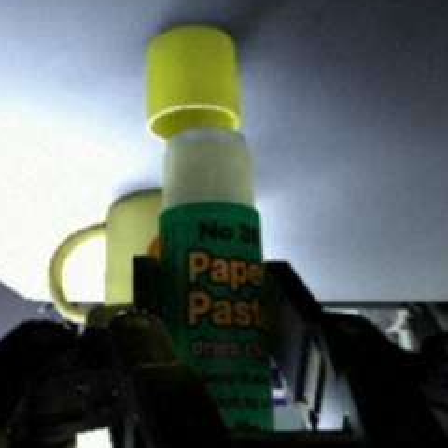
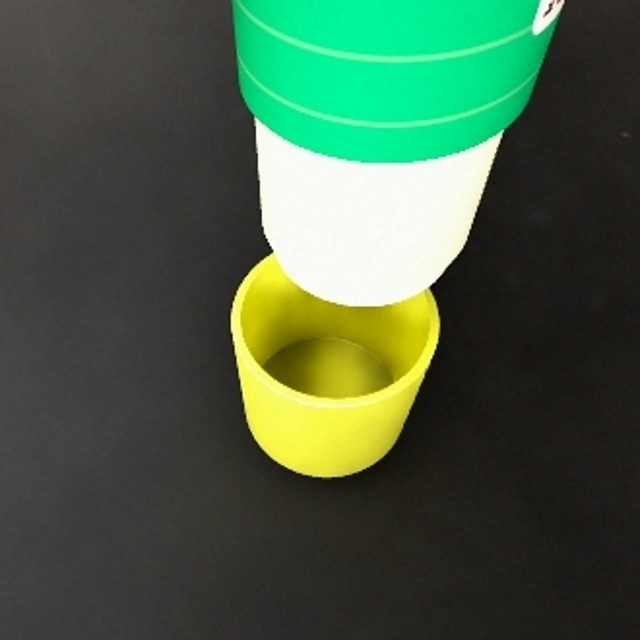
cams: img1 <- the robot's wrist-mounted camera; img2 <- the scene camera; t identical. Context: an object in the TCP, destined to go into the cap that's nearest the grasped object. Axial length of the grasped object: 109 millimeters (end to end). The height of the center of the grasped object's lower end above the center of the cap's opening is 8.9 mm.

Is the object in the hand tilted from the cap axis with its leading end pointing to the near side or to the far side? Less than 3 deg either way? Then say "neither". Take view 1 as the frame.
neither
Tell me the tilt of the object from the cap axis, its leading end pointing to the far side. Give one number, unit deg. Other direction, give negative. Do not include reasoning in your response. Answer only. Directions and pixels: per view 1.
2
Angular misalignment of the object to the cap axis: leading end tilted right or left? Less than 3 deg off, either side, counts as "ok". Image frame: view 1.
ok
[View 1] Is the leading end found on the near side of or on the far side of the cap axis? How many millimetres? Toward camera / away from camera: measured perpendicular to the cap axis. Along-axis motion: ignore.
Near side, 6 mm
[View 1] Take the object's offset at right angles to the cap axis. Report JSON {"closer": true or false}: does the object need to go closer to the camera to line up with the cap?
{"closer": false}
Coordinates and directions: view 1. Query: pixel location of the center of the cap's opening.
[193, 126]
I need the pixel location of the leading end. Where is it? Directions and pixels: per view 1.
[205, 143]
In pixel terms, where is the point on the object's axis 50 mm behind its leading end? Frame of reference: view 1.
[211, 304]
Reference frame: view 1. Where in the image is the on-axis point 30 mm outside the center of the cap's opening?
[196, 213]
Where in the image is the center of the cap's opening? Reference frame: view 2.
[334, 315]
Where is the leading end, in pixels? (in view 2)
[361, 238]
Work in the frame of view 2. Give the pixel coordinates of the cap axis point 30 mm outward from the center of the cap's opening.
[353, 147]
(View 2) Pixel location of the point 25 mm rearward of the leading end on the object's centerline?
[382, 63]
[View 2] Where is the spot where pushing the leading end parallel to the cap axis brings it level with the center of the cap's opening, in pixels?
[354, 279]
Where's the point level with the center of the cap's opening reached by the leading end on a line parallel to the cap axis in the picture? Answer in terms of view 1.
[204, 117]
